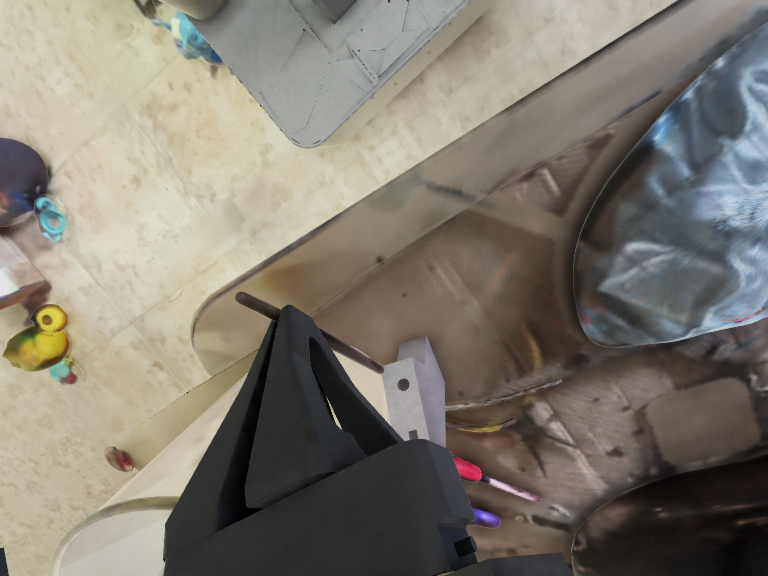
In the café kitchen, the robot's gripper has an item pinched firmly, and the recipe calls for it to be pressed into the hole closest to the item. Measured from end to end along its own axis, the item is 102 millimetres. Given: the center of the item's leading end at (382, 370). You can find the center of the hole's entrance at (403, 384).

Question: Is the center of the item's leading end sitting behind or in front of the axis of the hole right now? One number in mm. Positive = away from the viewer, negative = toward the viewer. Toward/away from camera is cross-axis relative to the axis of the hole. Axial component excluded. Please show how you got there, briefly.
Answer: Leading end at (382, 370), hole at (403, 384)
Gap along the axis ≈ 16.1 mm
Pushed straight in, it lands at (393, 376)
Its miss has a component of 12.1 px away from the viewer
Scale that way ≈ 1.65 px/mm
Offset = 12.1 / 1.65 = 7.3 mm
Final answer: 7.3
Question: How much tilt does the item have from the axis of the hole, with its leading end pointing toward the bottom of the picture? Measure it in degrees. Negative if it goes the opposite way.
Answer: 1
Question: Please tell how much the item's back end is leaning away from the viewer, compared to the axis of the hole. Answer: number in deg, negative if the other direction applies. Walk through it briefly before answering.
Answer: Leading end at (382, 370)
50 mm back along its center line: (327, 342)
If it were straight, that would be at (334, 348)
The difference has a component of 9.5 px away from the viewer
At about 1.92 px/mm, that's 9.5 / 1.92 = 4.9 mm
Its back end leans asin(4.9 / 50) = 6° that way, so its leading end points toward the viewer
Final answer: 6
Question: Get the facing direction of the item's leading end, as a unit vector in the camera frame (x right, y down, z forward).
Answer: [0.47, 0.41, 0.78]
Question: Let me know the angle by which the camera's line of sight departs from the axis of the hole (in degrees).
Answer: 23
